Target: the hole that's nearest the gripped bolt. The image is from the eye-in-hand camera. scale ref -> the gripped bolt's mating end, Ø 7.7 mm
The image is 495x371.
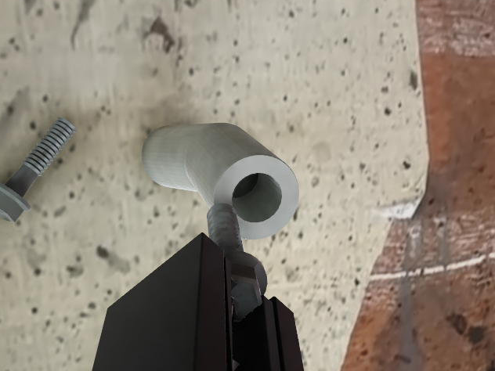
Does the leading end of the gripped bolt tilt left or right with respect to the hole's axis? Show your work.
Leading end at x=221, y=216
30 mm back along its center line: x=231, y=281
If it were straight, that would be at x=253, y=260
The difference has a component of 21.3 px left
At about 4.47 px/mm, that's 21.3 / 4.47 = 4.8 mm
Its rear end leans asin(4.8 / 30) = 9° that way, so its leading end points right
So: Right
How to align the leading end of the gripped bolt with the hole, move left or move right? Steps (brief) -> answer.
Leading end at x=221, y=216, hole at x=257, y=198
Gap along the axis ≈ 1.9 mm
Pushed straight in, it lands at x=220, y=214
Its miss has a component of 37.3 px left
Scale that way ≈ 3.73 px/mm
Offset = 37.3 / 3.73 = 10.0 mm
So: Right
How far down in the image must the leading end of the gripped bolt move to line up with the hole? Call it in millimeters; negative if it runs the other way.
-3.5
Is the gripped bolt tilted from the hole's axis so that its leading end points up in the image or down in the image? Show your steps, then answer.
Leading end at x=221, y=216
30 mm back along its center line: x=231, y=281
If it were straight, that would be at x=253, y=260
The difference has a component of 19.8 px down in the image
At about 4.25 px/mm, that's 19.8 / 4.25 = 4.7 mm
Its rear end leans asin(4.7 / 30) = 9° that way, so its leading end points up in the image
So: Up
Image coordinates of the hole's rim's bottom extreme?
x=257, y=222
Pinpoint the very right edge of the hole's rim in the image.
x=282, y=195
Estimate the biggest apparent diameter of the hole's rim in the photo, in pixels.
52
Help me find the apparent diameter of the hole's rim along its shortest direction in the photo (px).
47
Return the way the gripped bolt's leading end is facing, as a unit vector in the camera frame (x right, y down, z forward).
[-0.12, -0.40, 0.91]
